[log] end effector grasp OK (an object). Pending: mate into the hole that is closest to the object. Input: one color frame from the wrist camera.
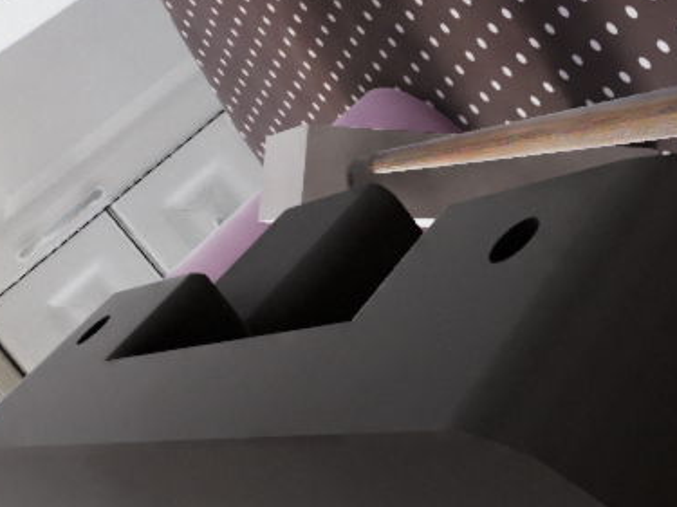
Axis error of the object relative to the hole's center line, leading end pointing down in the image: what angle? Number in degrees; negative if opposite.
-1

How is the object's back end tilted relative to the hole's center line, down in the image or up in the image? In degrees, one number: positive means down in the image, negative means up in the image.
1

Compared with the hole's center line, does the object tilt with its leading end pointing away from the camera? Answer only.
No

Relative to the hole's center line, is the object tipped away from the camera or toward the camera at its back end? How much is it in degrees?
Away, 3°

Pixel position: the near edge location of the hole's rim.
[346, 180]

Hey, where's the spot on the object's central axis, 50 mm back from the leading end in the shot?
[485, 143]

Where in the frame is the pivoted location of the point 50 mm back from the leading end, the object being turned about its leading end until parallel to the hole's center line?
[473, 141]

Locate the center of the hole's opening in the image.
[364, 176]

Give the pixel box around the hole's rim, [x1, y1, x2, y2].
[346, 155, 383, 196]

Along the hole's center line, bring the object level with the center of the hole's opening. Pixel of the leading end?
[370, 164]

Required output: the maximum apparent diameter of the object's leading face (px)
21 px

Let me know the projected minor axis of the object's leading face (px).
18 px

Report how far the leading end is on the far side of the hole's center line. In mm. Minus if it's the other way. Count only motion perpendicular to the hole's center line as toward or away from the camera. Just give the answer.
2

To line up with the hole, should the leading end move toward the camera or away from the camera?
Toward

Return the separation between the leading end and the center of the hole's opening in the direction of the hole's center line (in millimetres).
4 mm

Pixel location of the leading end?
[377, 162]
